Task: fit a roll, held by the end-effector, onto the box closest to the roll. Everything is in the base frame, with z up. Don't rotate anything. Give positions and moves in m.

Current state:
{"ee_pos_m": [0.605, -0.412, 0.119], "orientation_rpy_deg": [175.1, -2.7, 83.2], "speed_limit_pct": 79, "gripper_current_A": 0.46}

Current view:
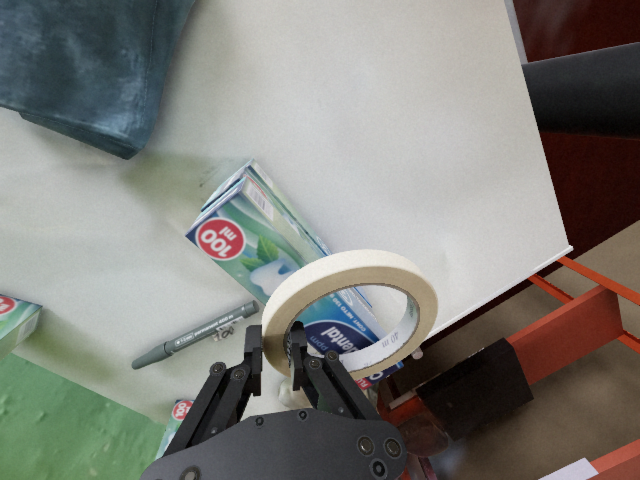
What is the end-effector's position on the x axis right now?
0.605 m

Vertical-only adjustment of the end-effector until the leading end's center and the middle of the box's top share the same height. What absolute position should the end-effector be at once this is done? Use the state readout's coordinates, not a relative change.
[0.605, -0.412, 0.109]

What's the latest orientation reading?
[175.1, -2.7, 83.2]
